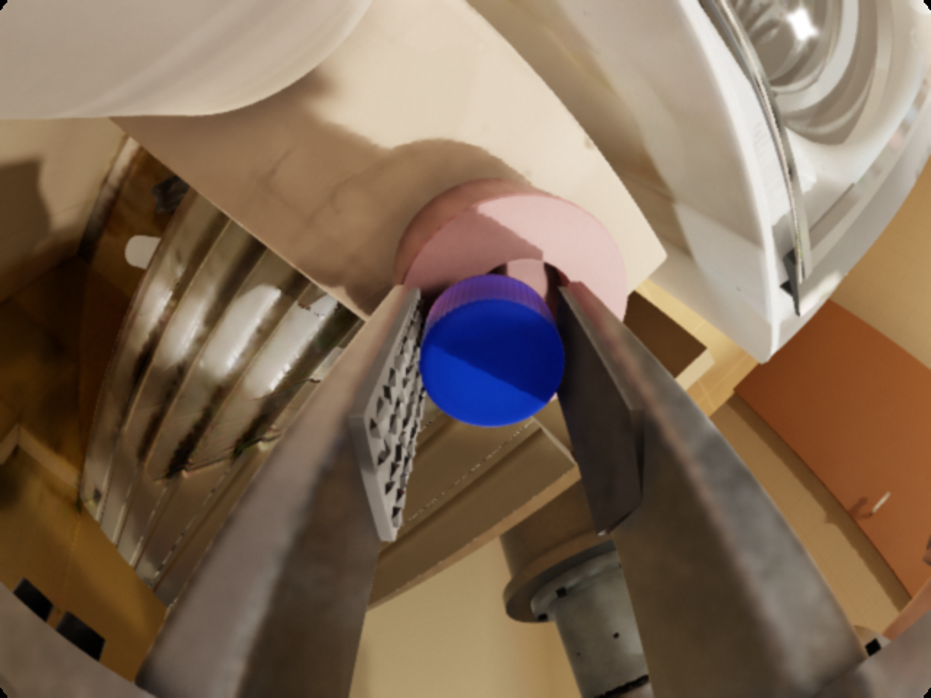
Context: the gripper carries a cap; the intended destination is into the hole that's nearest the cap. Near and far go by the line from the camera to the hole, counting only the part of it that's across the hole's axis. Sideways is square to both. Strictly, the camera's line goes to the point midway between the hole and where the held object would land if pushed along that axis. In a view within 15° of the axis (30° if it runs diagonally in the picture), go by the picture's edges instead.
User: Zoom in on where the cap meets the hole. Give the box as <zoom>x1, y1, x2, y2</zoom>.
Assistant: <zoom>360, 150, 680, 470</zoom>
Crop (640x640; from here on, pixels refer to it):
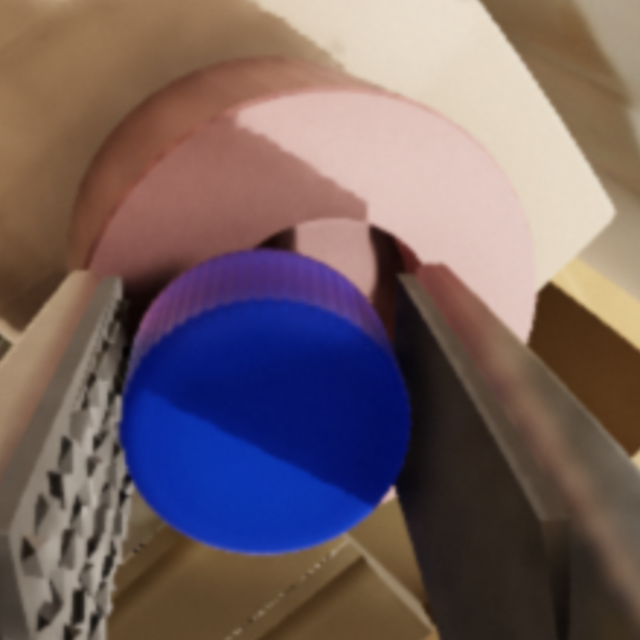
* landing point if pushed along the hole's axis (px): (249, 348)

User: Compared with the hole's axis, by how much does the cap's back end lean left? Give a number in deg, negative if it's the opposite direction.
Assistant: 9.0

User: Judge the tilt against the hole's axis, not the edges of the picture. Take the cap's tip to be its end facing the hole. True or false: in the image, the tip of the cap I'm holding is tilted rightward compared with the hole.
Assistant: True
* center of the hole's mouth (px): (324, 336)
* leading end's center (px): (261, 372)
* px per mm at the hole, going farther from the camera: 6.5
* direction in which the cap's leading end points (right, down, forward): [0.03, -0.47, 0.88]

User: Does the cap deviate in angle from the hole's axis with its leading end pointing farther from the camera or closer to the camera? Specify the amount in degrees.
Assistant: 8.3 degrees farther
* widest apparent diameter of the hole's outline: 244 px
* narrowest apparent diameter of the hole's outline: 208 px
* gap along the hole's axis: 0.0063 m
